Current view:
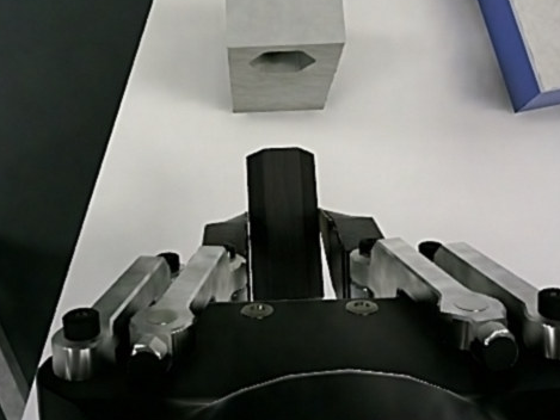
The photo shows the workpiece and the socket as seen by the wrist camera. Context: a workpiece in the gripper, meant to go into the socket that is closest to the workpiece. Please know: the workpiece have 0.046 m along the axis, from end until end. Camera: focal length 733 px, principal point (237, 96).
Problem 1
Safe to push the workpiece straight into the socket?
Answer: No. Move the workpiece 2.5 mm to the right and 9.1 mm further from the camera. Then push it straight in.
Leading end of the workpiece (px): (279, 153)
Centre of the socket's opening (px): (282, 62)
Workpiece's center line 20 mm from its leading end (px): (283, 215)
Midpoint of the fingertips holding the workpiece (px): (283, 217)
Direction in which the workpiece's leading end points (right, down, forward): [-0.04, -0.96, 0.29]
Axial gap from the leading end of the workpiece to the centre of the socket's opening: 34.9 mm
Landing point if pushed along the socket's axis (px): (274, 53)
